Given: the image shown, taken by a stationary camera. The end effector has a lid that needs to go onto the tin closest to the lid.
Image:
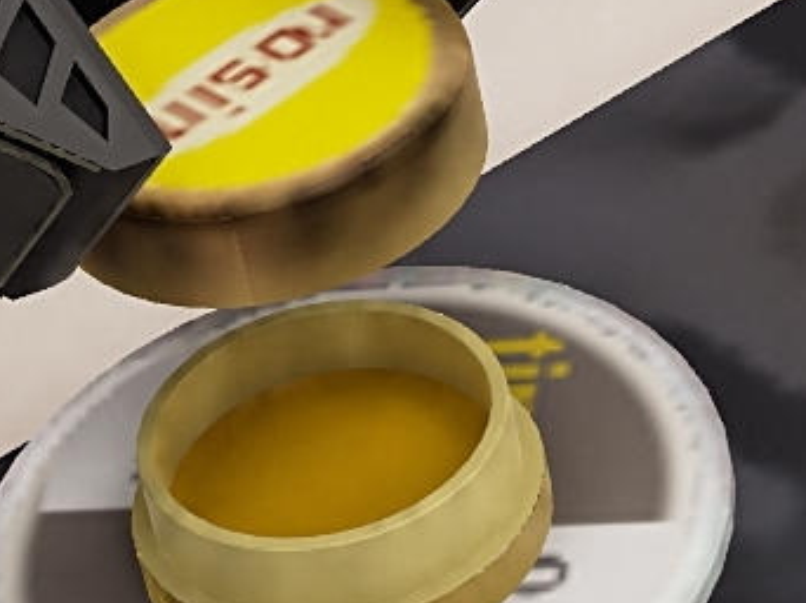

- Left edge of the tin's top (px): [135, 464]
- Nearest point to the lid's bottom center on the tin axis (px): [262, 176]
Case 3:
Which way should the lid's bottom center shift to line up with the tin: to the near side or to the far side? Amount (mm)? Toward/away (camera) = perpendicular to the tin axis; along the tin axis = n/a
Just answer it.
0.5 mm to the near side
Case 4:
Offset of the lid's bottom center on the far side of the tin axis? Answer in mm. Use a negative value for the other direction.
0.5
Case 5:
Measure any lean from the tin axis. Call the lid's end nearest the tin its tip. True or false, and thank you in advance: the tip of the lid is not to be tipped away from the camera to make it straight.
False
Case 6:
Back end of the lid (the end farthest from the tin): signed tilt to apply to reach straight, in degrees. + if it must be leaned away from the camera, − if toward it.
-1.8°
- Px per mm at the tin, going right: 14.2
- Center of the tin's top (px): [320, 420]
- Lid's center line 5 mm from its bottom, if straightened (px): [255, 111]
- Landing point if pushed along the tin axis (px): [326, 413]
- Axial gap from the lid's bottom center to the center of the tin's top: 22.0 mm
